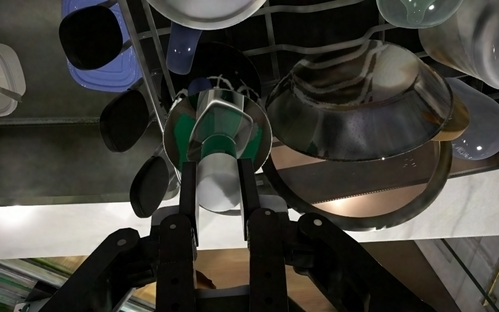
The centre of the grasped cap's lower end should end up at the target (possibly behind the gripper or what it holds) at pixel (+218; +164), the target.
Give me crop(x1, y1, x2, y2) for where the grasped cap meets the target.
crop(170, 120, 270, 220)
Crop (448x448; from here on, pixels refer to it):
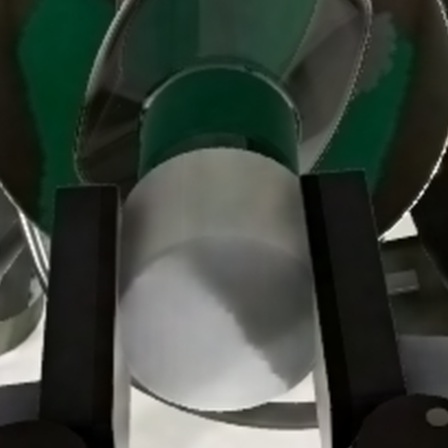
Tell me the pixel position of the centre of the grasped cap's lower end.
(220, 234)
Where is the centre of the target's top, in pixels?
(218, 198)
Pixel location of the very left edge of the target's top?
(135, 198)
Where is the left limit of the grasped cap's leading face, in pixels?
(117, 236)
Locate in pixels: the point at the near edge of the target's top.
(218, 125)
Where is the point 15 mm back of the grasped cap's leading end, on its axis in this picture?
(221, 311)
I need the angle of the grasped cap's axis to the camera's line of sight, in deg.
33°
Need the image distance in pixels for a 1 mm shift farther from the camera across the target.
7.0
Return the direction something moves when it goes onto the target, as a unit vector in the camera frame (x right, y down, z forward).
[-0.07, -0.49, 0.87]
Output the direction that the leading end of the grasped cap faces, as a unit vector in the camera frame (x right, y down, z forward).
[-0.08, -0.51, 0.86]
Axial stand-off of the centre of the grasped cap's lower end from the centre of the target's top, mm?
13.7 mm
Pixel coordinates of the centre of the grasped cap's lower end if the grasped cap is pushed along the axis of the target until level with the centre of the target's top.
(220, 175)
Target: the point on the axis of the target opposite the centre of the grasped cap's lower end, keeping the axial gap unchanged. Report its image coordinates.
(219, 258)
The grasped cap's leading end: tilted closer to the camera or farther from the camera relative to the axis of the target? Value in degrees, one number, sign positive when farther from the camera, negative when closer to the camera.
-1
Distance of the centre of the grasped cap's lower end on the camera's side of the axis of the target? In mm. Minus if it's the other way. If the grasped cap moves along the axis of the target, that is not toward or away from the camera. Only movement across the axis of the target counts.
+3.3
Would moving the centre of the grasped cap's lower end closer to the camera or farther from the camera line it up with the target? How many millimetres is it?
farther, 3.3 mm
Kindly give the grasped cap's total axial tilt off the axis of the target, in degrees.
1°
